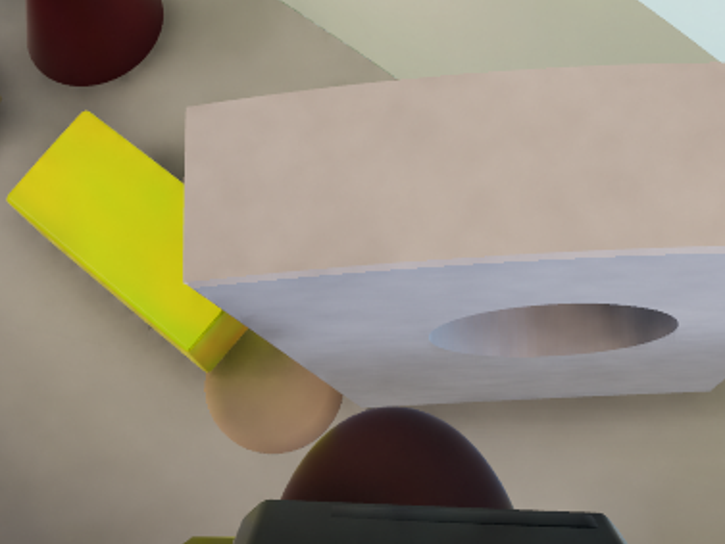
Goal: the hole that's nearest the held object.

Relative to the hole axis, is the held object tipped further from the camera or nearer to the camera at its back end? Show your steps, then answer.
If it were straight, the held object would be seen about 83° from end-on
It's seen about 68° from end-on
Its back end leans 83 - 68 = 15° nearer to the camera, so its leading end points further from the camera
Answer: nearer

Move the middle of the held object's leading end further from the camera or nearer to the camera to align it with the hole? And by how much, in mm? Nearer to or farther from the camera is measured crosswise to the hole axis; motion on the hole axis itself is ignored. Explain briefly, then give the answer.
Leading end at [389, 413], hole at [553, 333]
Gap along the axis ≈ 13.2 mm
Pushed straight in, it lands at [386, 324]
Its miss has a component of 16.6 px nearer to the camera
Scale that way ≈ 1.39 px/mm
Offset = 16.6 / 1.39 = 11.9 mm
Answer: 11.9 mm further

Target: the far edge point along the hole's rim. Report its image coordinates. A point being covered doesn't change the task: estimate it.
[545, 356]

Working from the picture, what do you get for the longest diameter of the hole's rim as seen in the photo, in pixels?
249

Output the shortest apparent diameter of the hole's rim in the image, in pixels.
52

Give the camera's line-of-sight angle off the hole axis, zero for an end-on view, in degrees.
78

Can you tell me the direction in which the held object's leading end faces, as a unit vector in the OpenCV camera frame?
[-0.02, -0.95, 0.32]
